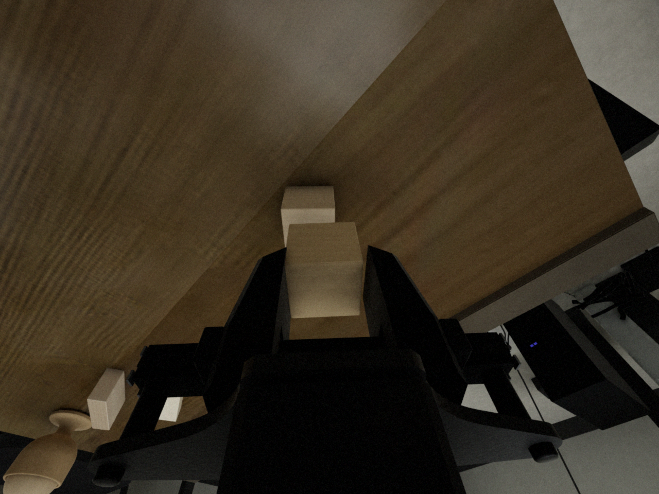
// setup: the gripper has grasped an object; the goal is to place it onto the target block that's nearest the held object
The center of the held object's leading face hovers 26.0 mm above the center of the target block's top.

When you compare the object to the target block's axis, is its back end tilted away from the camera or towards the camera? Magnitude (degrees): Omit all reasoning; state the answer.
Towards, 1°
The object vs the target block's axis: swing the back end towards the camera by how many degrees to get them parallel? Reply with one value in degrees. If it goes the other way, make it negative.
-1
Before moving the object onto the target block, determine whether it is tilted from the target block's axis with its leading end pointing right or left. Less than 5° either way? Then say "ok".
ok
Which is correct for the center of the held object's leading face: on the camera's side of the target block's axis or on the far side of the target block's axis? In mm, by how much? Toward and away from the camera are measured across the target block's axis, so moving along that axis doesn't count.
Camera's side, 7.9 mm
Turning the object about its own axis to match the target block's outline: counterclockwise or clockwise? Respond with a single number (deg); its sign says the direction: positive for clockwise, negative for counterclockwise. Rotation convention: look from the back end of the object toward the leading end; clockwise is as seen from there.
1
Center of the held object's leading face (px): (322, 248)
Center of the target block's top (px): (308, 231)
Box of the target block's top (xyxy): [280, 208, 335, 252]
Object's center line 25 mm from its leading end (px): (324, 286)
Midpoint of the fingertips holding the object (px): (323, 272)
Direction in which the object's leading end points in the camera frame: [-0.04, -0.58, 0.82]
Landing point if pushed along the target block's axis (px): (322, 219)
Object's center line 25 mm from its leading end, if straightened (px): (323, 287)
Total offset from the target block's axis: 10.6 mm
